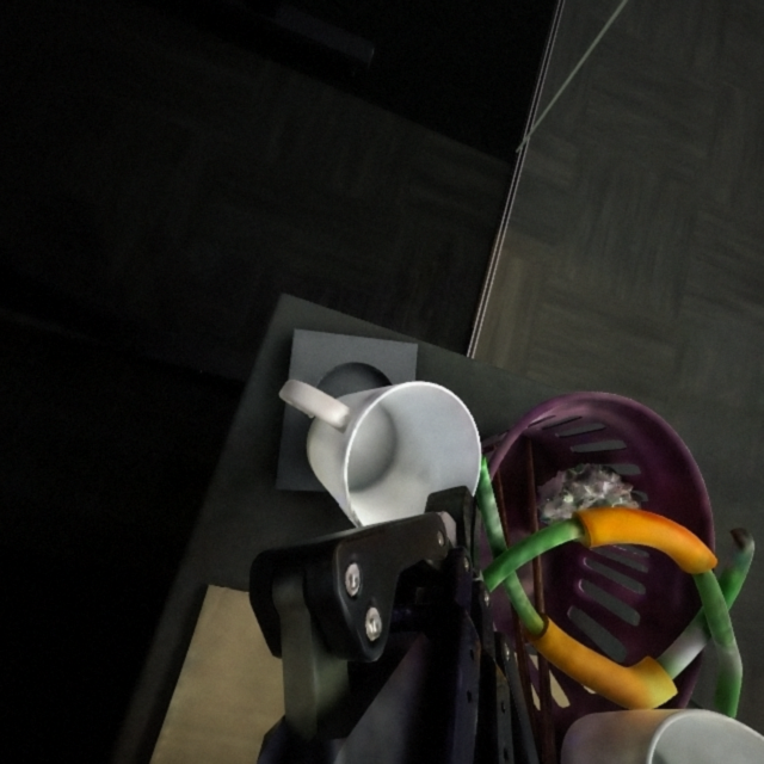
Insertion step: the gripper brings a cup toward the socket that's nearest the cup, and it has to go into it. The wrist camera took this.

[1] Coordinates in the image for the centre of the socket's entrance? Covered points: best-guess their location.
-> (354, 405)

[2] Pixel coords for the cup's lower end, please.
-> (352, 441)

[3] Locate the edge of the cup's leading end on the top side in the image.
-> (353, 394)

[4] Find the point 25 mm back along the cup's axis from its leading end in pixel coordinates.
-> (368, 446)

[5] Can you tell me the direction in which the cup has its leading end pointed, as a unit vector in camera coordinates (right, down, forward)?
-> [-0.46, 0.05, 0.89]

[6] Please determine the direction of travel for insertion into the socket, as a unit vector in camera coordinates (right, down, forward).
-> [-0.16, 0.10, 0.98]

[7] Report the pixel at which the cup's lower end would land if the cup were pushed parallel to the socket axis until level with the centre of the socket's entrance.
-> (350, 438)

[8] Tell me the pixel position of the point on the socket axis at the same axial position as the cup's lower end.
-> (356, 404)

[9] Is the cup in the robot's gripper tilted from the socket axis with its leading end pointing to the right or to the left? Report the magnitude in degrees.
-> 18.2° left

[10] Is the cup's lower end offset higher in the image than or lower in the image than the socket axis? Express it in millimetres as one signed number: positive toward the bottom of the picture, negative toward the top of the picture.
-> 25

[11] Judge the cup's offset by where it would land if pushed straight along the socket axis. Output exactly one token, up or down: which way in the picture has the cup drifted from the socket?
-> down

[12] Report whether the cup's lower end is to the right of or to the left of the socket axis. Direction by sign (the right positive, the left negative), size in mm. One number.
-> -3

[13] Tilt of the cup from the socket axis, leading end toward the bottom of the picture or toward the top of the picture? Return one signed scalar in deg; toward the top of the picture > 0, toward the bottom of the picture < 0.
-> 2.2

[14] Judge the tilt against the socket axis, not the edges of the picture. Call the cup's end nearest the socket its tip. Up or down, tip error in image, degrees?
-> Up 2.2°
